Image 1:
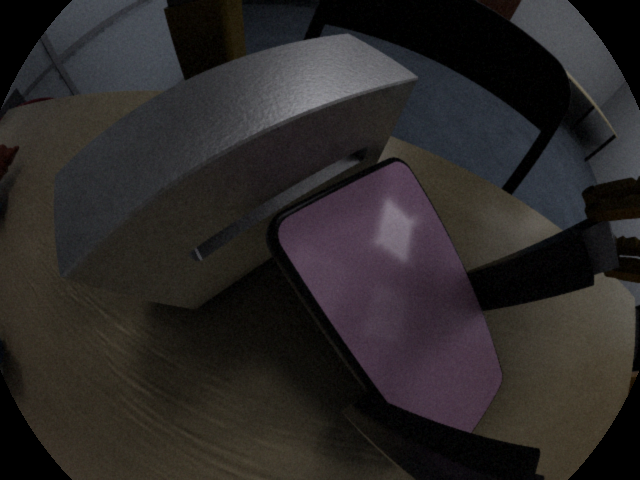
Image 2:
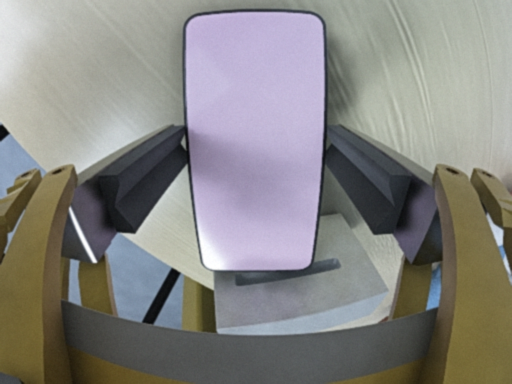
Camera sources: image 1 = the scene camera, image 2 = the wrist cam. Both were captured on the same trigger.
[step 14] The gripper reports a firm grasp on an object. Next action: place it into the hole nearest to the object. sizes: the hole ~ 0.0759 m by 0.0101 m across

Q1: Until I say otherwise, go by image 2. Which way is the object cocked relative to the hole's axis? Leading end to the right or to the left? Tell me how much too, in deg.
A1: right, 1°
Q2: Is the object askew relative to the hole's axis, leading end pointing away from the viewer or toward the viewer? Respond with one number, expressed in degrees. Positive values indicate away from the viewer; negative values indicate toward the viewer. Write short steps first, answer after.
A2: If it were straight, the object would be seen about 36° from end-on
It's seen about 50° from end-on
Its tail end leans 50 - 36 = 14° away from the viewer, so its leading end points toward the viewer
=> -14
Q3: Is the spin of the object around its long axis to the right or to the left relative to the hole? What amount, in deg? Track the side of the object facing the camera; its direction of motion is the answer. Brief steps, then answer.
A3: Across its leading end, its midline runs from (208, 268) to (306, 268)
Matched to the hole, that would run from (207, 273) to (304, 263)
So it's rolled about 9° to the left
=> left, 9°
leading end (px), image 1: (341, 181)
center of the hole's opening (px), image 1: (287, 197)
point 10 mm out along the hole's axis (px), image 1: (304, 219)
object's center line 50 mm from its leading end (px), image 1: (407, 290)
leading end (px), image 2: (257, 269)
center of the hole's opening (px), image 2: (290, 272)
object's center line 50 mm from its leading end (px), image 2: (256, 200)
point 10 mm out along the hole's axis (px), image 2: (291, 263)
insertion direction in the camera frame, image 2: [0.01, 0.83, 0.56]
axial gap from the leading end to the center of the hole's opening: 3.9 mm
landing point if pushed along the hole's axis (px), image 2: (257, 273)
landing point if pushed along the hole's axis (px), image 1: (335, 174)
